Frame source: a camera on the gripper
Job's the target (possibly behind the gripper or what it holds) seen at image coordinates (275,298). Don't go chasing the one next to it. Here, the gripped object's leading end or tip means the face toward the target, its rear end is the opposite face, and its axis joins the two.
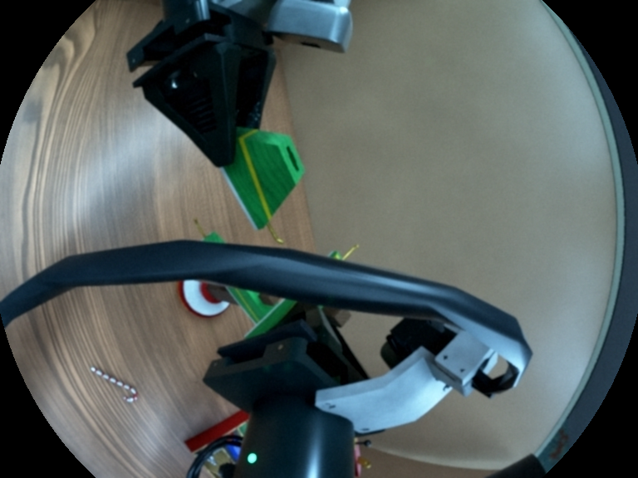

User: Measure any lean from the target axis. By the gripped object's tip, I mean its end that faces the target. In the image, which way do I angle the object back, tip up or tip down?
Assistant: Tip down
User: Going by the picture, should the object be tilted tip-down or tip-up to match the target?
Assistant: tip-down
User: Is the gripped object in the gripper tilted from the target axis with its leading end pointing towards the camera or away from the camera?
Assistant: away
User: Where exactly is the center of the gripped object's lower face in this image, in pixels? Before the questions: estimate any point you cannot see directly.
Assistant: [299, 300]
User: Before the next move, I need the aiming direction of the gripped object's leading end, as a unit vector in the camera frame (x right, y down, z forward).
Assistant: [-0.55, 0.06, 0.84]
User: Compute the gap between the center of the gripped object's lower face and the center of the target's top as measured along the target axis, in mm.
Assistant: 34
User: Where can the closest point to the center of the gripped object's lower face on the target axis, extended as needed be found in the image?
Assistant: [297, 300]
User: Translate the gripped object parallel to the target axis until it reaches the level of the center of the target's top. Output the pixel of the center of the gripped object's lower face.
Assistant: [276, 298]
